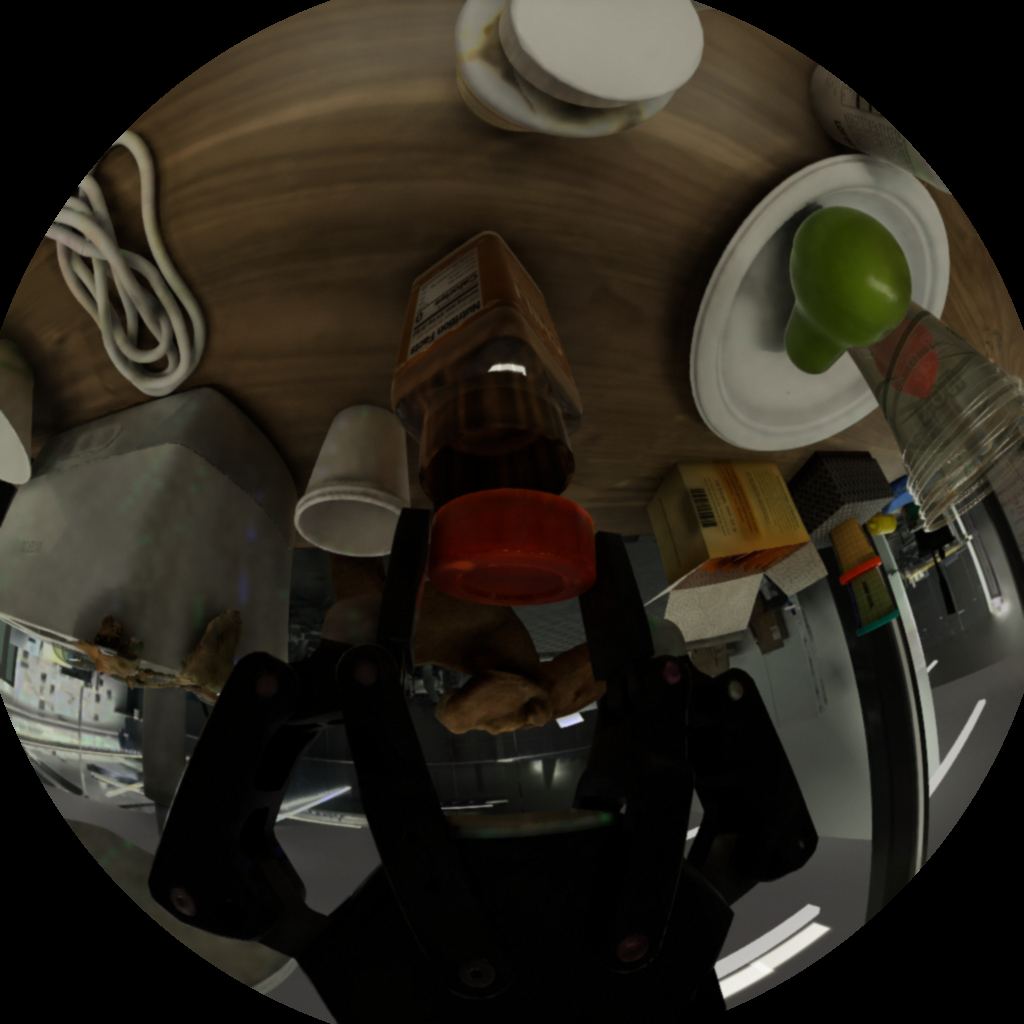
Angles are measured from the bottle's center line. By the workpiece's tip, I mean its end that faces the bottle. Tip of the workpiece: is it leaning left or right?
Right.
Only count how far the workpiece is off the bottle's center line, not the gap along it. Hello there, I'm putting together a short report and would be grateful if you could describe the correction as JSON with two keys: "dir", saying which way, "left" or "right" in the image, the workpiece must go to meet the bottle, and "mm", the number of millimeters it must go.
{"dir": "left", "mm": 2}
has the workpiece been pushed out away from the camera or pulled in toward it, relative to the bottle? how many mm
pushed out away from the camera, 19 mm
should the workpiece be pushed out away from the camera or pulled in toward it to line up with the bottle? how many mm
pulled in toward the camera, 19 mm
